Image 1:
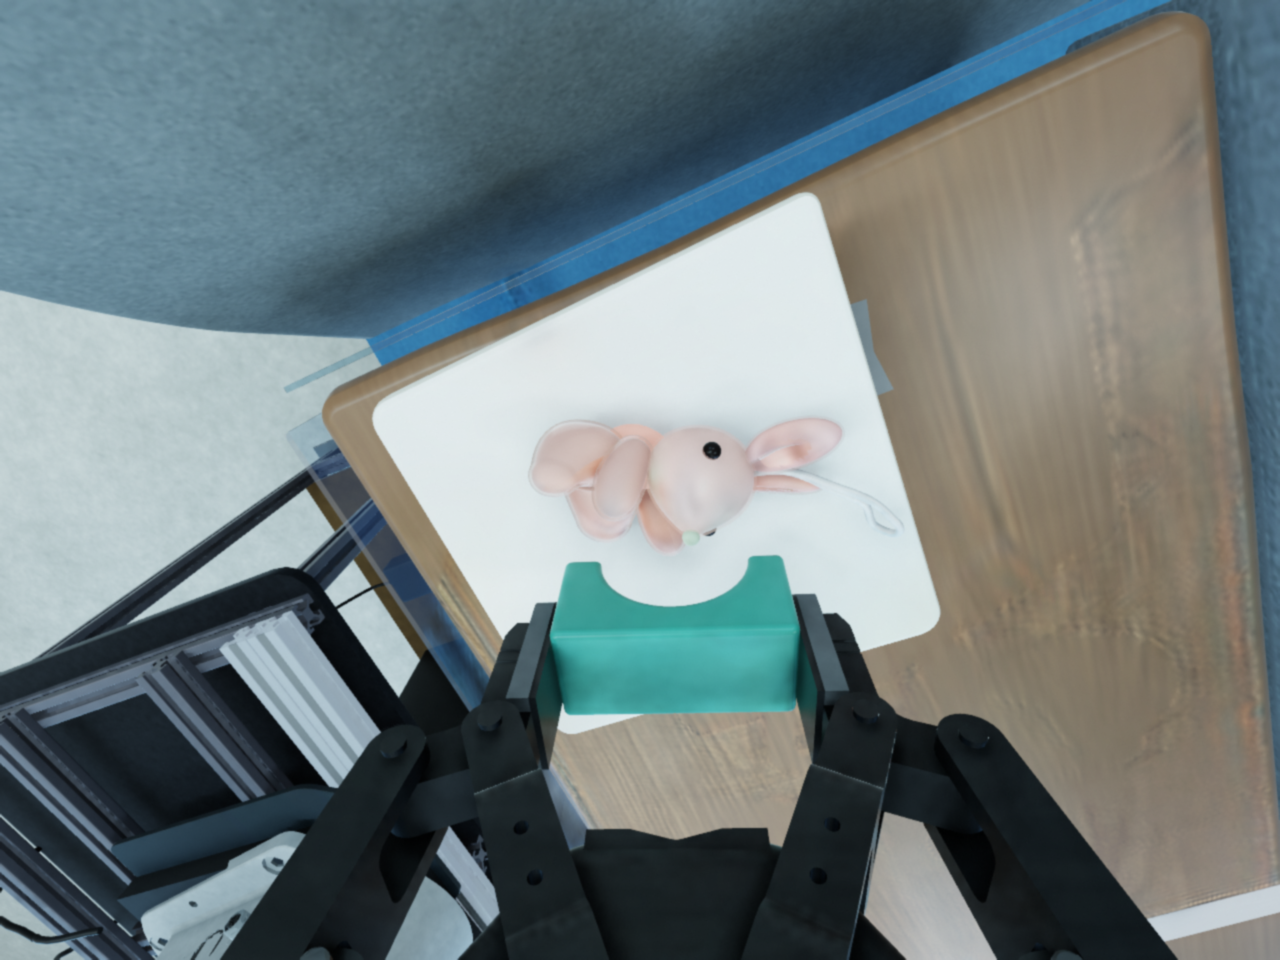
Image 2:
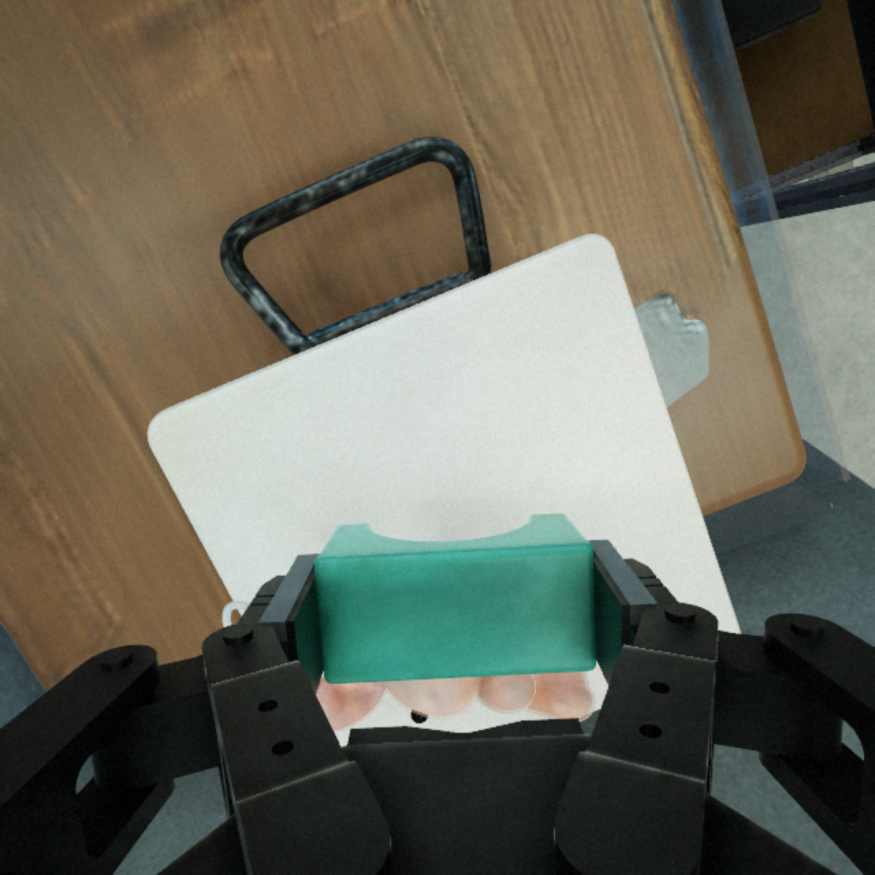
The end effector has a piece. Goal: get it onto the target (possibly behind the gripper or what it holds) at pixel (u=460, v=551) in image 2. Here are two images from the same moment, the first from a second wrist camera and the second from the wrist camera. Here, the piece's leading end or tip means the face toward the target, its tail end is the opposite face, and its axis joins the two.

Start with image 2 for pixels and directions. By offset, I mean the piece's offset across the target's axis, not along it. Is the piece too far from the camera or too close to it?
Too close to the camera, by 8.9 mm.

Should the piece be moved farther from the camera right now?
Yes

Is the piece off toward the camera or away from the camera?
toward the camera

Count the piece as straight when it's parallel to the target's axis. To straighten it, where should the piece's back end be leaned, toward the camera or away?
It should be leaned away from the camera.

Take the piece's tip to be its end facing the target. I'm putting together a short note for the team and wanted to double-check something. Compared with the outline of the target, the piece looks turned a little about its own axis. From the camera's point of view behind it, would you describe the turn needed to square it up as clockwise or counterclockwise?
Counterclockwise

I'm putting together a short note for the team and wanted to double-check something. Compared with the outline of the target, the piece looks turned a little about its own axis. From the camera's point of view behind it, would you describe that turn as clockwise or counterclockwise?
Clockwise

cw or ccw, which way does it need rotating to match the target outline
ccw

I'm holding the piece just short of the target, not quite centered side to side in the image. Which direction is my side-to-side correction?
Rightward.

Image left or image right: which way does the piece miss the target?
Image left
